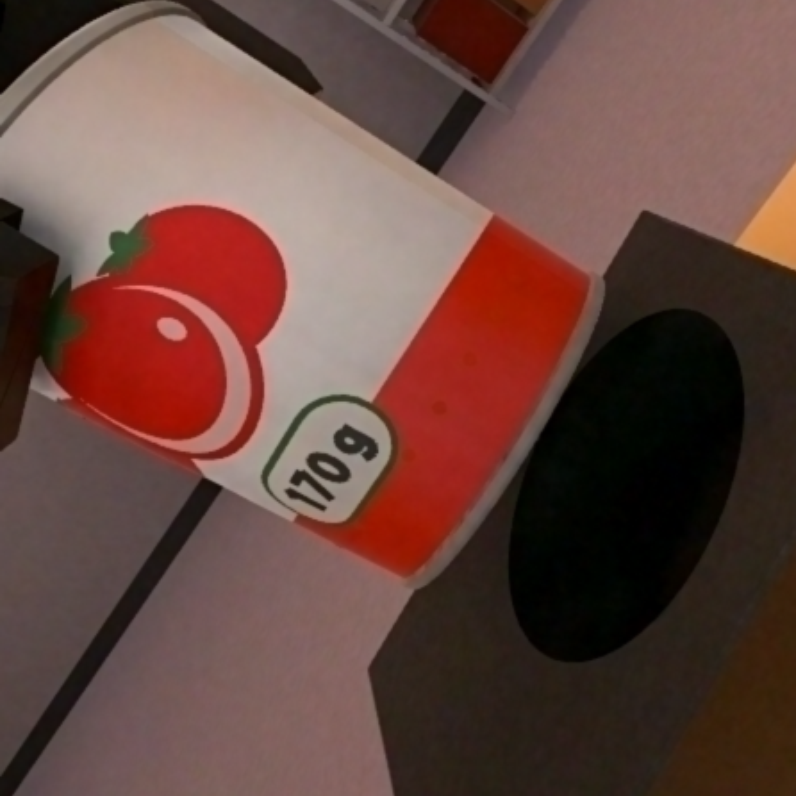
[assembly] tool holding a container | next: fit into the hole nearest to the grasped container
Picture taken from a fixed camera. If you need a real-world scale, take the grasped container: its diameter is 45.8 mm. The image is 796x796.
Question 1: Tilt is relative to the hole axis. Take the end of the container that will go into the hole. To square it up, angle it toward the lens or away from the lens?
Away from the lens

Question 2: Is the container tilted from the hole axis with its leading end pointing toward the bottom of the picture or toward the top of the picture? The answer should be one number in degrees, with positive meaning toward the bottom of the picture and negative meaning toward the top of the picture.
6

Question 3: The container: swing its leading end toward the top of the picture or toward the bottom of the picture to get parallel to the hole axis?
Up

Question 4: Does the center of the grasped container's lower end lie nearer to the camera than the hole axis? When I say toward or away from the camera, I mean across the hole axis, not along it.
No

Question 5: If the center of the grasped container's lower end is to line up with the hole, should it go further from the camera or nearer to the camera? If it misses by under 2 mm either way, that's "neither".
Nearer
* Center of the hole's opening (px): (613, 471)
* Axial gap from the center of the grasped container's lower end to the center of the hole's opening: 13 mm
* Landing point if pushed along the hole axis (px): (588, 460)
